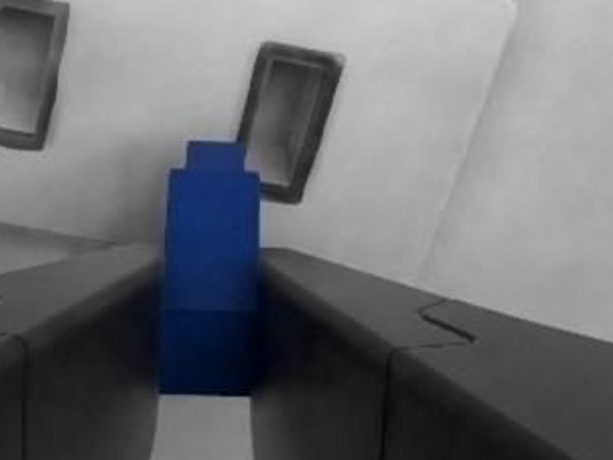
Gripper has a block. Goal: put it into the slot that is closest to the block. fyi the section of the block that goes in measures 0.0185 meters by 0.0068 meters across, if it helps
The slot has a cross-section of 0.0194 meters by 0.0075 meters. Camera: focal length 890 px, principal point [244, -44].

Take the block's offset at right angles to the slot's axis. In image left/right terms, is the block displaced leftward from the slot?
Yes

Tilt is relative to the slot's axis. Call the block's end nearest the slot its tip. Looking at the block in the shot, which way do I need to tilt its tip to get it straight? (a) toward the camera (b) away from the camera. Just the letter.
a

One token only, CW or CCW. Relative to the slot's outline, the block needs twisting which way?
CW

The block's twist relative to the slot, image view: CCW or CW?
CCW

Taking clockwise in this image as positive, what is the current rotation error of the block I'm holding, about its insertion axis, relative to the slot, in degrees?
-10°

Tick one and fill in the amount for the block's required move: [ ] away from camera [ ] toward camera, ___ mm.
Toward camera, 4.8 mm

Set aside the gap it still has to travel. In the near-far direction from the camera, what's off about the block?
It's too far from the camera.

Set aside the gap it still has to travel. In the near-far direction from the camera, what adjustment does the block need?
Move it nearer the camera.
